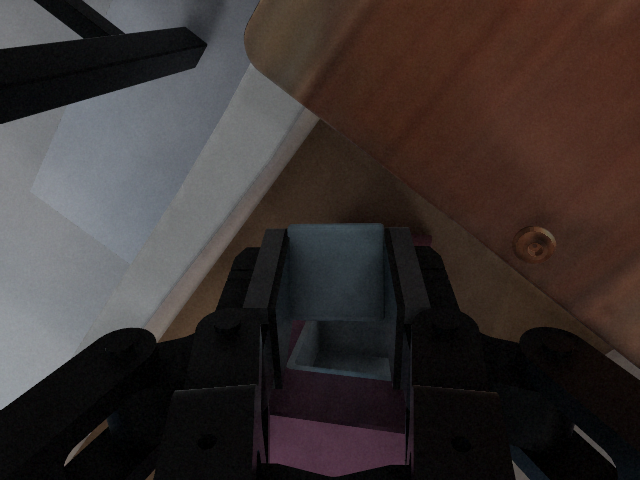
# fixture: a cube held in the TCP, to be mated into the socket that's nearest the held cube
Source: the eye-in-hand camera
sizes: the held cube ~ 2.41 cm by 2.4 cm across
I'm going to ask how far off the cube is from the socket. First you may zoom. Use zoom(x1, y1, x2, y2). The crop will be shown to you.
zoom(240, 180, 460, 400)
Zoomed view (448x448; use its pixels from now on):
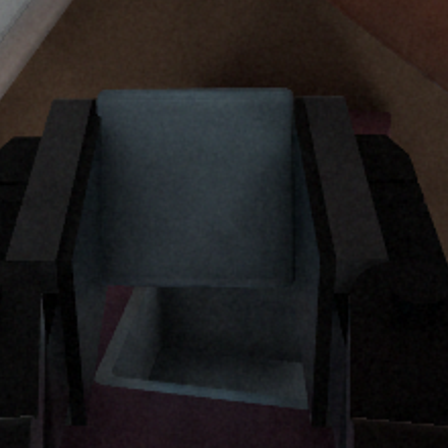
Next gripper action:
Tilt the cube's back end 24° closer to the camera, pivoting on its leading end. Twist it 7° clockwise, as seen from its back end. Shift the cube 2.9 mm right and 0.6 mm closer to the camera. Then push it straight in.
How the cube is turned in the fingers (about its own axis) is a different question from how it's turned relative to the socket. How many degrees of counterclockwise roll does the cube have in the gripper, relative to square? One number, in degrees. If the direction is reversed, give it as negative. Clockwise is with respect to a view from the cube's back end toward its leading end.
-4
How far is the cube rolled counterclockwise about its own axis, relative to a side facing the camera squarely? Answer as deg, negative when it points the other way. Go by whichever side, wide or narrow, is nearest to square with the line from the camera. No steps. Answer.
-4
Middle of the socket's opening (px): (225, 327)
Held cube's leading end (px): (202, 271)
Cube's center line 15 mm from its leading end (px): (201, 158)
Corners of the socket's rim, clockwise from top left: (156, 267), (329, 283), (310, 399), (109, 375)
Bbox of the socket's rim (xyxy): [109, 267, 329, 399]
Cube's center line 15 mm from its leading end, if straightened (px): (199, 171)
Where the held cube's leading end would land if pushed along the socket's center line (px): (203, 324)
